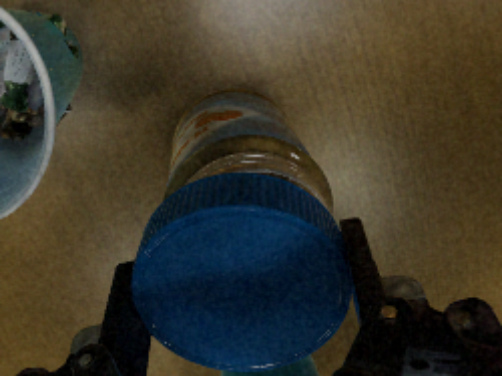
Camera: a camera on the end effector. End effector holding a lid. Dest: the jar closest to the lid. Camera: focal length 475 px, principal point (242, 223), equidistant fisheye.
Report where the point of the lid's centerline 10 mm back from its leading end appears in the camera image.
(241, 282)
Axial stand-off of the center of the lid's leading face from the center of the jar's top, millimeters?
18.2 mm
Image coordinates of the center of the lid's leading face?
(242, 264)
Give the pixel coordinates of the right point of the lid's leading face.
(345, 252)
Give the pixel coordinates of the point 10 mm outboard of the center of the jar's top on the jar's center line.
(257, 259)
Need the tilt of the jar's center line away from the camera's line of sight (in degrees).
31
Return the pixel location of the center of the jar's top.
(254, 245)
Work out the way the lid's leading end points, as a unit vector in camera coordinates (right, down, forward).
[0.02, -0.54, 0.84]
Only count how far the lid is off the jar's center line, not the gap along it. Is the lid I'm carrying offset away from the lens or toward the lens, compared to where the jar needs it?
It's offset toward the lens.
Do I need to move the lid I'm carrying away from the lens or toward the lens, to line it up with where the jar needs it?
I need to move it away from the lens.
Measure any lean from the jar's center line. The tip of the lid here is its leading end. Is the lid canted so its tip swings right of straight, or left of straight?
Right
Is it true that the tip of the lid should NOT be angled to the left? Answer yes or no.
no
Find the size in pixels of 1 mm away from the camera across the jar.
2.2
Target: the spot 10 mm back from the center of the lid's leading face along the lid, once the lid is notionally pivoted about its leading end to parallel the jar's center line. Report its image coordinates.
(244, 280)
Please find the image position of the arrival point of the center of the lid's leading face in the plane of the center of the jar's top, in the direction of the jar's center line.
(238, 239)
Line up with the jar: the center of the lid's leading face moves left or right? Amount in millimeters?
5.7 mm right
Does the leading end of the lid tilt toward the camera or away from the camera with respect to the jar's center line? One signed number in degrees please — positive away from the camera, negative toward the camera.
-4
